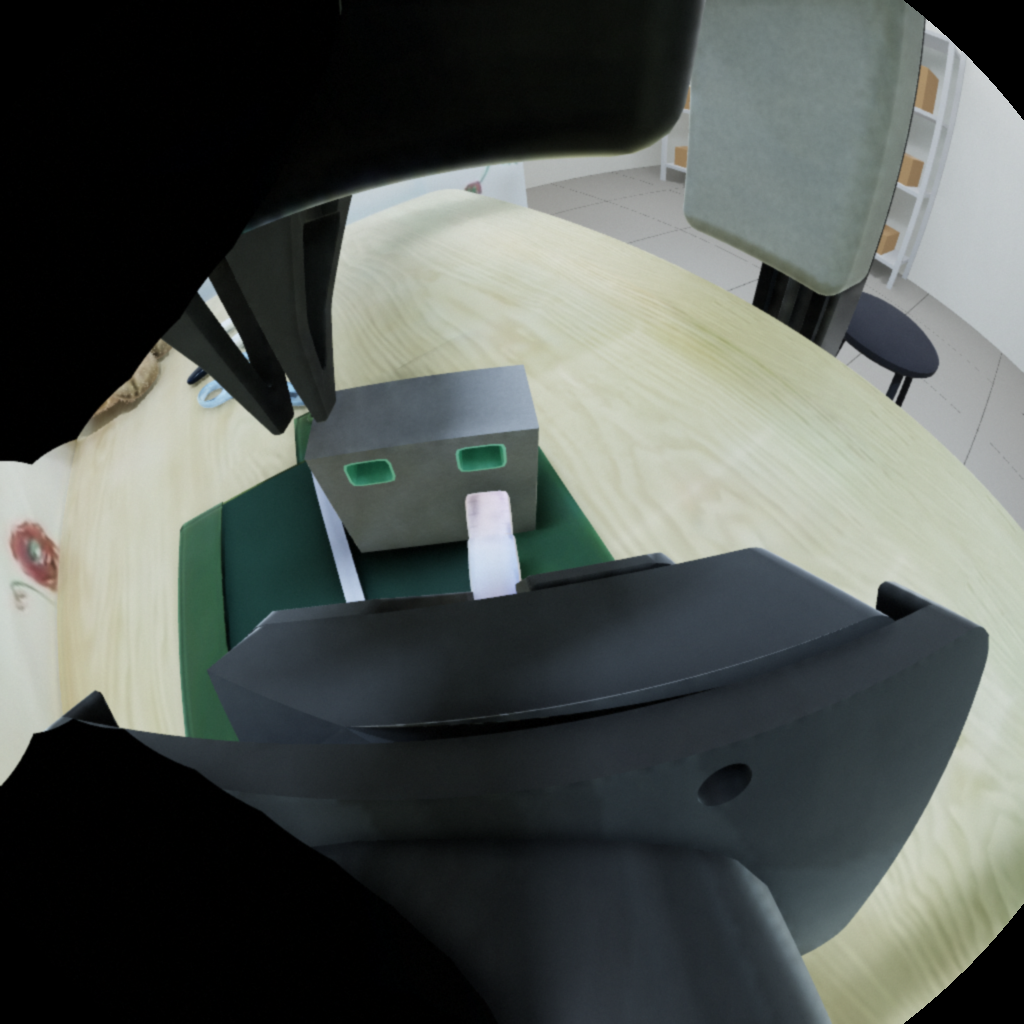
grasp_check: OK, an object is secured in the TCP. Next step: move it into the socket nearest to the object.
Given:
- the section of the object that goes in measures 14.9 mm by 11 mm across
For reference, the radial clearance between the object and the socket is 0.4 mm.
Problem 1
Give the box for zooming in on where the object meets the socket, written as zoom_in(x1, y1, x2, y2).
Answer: zoom_in(350, 420, 610, 680)
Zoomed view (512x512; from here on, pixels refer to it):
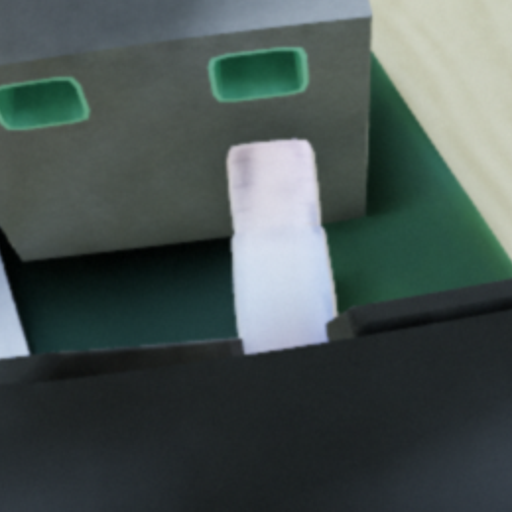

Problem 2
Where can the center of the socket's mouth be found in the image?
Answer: (259, 75)

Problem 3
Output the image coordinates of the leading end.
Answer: (269, 152)

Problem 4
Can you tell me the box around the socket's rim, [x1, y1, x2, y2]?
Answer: [211, 47, 303, 101]

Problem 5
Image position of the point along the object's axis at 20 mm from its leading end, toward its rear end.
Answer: (279, 246)

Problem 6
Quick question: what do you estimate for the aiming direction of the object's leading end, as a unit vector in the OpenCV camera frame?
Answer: [-0.11, -0.77, 0.63]

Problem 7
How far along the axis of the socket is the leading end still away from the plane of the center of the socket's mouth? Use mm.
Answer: 14.2 mm

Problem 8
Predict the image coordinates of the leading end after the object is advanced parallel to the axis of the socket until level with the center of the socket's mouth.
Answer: (262, 90)

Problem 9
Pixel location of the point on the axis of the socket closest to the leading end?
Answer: (266, 137)

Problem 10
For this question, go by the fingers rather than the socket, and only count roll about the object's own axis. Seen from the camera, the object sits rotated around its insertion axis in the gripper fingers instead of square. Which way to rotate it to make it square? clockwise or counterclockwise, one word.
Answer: counterclockwise

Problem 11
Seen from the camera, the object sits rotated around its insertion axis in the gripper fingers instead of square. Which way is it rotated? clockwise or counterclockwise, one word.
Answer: clockwise

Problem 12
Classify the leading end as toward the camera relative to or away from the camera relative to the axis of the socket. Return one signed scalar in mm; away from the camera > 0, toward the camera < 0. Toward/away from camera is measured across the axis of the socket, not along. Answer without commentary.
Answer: 4.3

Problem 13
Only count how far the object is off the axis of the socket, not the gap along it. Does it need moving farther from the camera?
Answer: No.

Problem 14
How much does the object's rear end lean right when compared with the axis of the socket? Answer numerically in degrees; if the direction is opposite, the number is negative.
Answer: -1

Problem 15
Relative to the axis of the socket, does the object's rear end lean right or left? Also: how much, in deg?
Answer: 1 degree left

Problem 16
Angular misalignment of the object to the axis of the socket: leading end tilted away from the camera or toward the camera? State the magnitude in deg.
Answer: 6 degrees away

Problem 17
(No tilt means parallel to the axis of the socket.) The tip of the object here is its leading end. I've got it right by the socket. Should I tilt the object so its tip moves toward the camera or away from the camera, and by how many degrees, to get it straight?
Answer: Tip toward the camera, 6°

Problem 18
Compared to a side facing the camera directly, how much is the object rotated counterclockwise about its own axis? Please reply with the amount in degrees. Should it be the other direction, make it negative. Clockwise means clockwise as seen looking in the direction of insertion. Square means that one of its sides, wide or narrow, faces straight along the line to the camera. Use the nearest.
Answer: -1

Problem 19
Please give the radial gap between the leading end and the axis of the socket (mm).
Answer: 4.3
